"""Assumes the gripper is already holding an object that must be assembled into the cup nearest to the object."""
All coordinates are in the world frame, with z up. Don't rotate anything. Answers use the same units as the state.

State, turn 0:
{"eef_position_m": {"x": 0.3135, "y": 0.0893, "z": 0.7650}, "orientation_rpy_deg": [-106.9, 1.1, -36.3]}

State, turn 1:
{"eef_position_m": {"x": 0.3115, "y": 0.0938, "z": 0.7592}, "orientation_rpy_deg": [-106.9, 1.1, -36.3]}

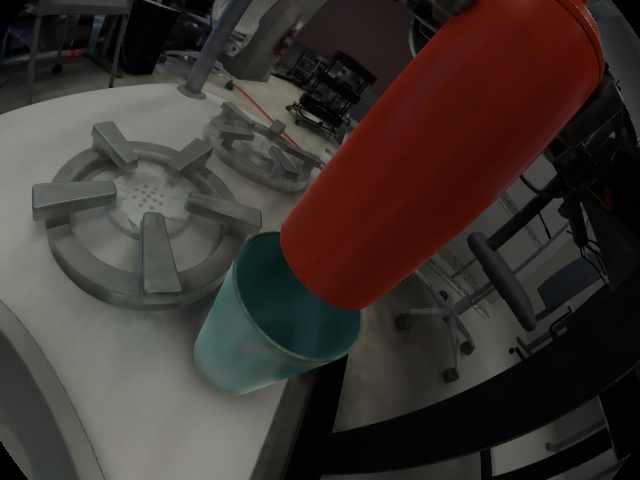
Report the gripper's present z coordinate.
0.7592
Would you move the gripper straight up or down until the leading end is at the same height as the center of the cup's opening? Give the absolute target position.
{"x": 0.3115, "y": 0.0938, "z": 0.7457}
